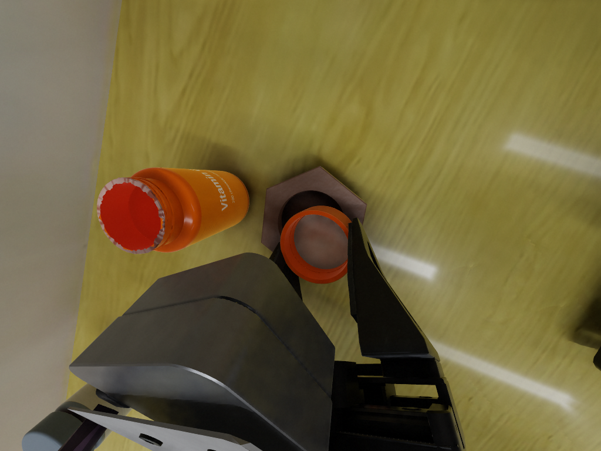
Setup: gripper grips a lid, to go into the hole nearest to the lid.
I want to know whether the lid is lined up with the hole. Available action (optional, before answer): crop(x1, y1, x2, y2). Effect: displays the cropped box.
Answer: crop(240, 140, 430, 330)
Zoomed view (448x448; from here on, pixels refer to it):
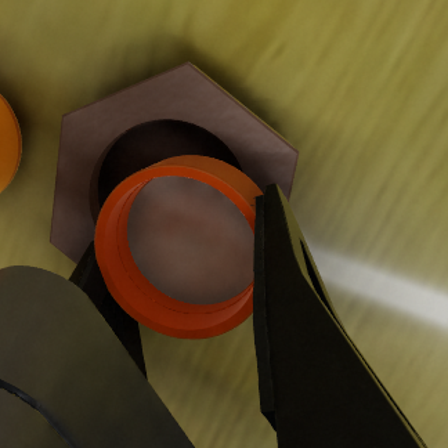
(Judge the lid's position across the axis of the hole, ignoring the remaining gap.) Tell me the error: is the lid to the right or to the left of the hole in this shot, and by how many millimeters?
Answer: To the right, 9.8 millimeters
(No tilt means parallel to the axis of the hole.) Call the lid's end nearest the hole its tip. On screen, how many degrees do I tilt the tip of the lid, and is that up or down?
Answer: 2°, down
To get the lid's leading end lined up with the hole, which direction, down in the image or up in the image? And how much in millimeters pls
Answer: 9.1 mm up
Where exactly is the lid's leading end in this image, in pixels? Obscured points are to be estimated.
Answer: (195, 235)
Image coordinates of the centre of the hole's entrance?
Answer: (166, 200)
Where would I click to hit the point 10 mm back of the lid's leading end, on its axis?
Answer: (185, 245)
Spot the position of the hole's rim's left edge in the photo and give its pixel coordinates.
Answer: (88, 197)
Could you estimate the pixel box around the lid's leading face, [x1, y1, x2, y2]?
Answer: [120, 154, 278, 311]
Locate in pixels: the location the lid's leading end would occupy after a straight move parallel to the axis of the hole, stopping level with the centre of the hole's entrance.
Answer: (196, 229)
